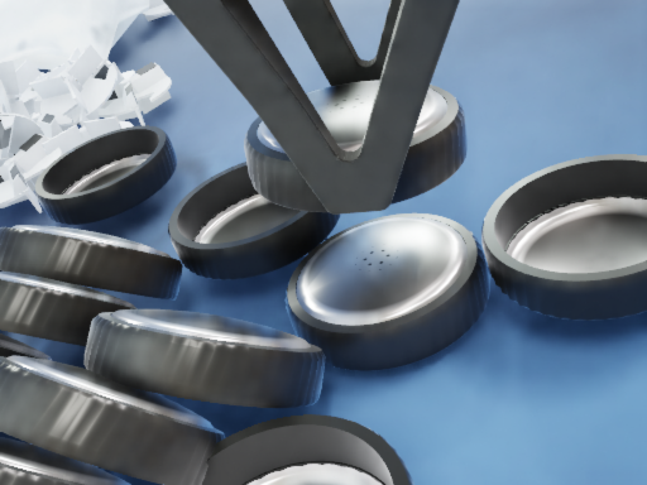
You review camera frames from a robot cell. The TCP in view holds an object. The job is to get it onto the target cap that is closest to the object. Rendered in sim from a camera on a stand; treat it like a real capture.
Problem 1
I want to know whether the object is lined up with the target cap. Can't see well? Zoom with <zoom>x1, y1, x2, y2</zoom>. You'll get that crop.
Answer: <zoom>200, 50, 560, 410</zoom>
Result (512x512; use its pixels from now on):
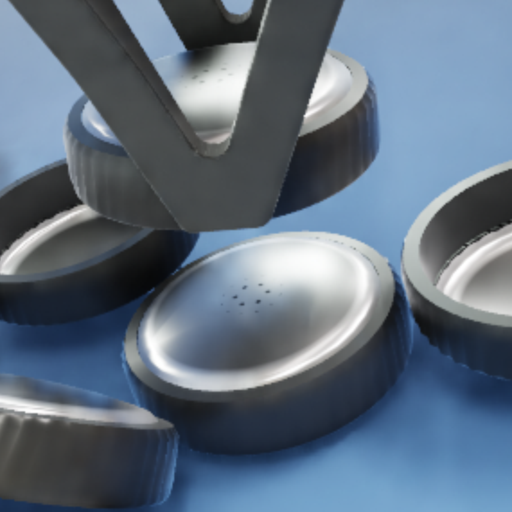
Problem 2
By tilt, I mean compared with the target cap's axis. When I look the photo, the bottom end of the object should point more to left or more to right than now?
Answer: right
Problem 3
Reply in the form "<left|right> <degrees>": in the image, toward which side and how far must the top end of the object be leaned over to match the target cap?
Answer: left 8.4
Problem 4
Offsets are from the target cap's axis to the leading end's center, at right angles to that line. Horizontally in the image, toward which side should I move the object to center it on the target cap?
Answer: The left.
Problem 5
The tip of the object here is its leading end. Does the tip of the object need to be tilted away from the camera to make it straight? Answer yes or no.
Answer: yes
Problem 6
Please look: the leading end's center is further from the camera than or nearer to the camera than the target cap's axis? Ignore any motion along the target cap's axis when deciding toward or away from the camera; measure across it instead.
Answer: further
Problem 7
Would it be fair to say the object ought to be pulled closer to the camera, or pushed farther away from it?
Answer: pulled
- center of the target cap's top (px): (250, 294)
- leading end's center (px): (225, 158)
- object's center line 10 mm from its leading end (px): (217, 108)
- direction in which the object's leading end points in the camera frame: [0.15, 0.86, 0.48]
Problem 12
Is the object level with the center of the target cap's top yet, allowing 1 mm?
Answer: no
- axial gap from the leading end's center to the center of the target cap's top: 27.7 mm
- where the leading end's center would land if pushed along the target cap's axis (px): (263, 279)
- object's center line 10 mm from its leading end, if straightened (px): (210, 111)
